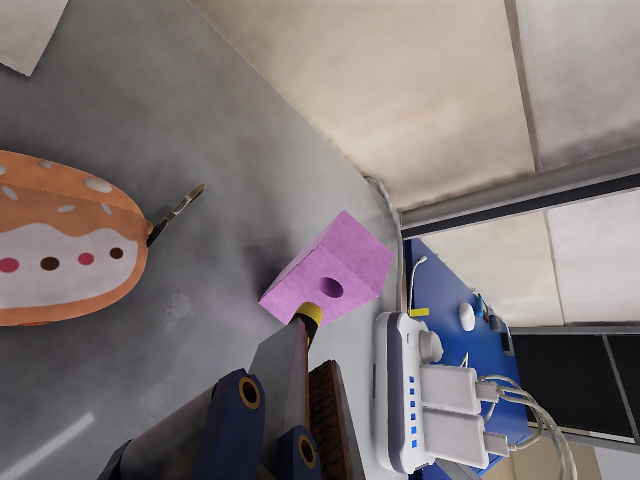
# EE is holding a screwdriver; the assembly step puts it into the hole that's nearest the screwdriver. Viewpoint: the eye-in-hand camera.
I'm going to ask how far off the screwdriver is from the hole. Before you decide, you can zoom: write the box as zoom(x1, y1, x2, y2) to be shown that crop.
zoom(270, 230, 370, 330)
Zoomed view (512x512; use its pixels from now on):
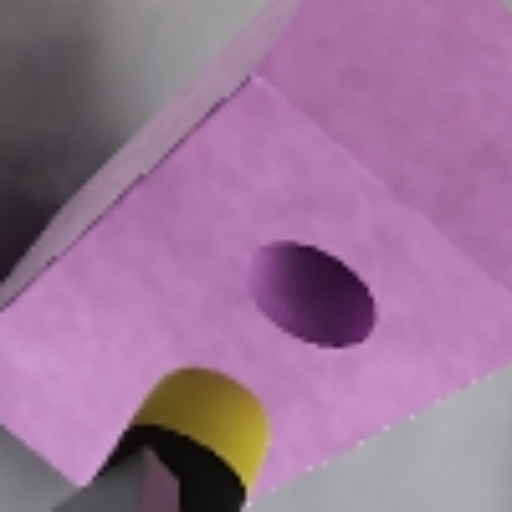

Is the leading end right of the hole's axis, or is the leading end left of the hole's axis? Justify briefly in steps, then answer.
Leading end at (224, 390), hole at (309, 295)
Gap along the axis ≈ 14.2 mm
Pushed straight in, it lands at (280, 293)
Its miss has a component of 26.6 px left
Scale that way ≈ 9.31 px/mm
Offset = 26.6 / 9.31 = 2.9 mm
Answer: Left

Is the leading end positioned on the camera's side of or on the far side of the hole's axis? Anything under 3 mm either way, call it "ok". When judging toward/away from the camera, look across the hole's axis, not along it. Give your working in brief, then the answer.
Leading end at (224, 390), hole at (309, 295)
Gap along the axis ≈ 14.2 mm
Pushed straight in, it lands at (280, 293)
Its miss has a component of 12.8 px away from the camera
Scale that way ≈ 5.74 px/mm
Offset = 12.8 / 5.74 = 2.2 mm
Answer: ok
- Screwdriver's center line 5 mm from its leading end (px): (203, 431)
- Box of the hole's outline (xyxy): [244, 241, 376, 347]
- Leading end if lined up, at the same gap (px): (255, 394)
